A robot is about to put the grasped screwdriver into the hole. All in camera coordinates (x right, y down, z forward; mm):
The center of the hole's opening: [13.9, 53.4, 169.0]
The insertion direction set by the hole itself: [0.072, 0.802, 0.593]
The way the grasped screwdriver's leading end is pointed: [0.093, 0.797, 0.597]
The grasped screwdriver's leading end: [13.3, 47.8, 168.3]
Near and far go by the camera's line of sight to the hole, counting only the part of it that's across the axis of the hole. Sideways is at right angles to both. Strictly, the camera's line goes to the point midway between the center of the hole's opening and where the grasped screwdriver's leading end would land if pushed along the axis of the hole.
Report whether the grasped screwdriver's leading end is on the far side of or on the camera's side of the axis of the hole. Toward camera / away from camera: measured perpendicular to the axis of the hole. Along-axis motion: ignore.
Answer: far side
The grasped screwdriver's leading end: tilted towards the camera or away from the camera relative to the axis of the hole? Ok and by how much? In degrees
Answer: 0°
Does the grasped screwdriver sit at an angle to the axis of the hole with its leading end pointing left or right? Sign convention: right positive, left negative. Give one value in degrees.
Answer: 1
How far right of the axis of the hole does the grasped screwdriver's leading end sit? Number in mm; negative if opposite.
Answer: -0.4
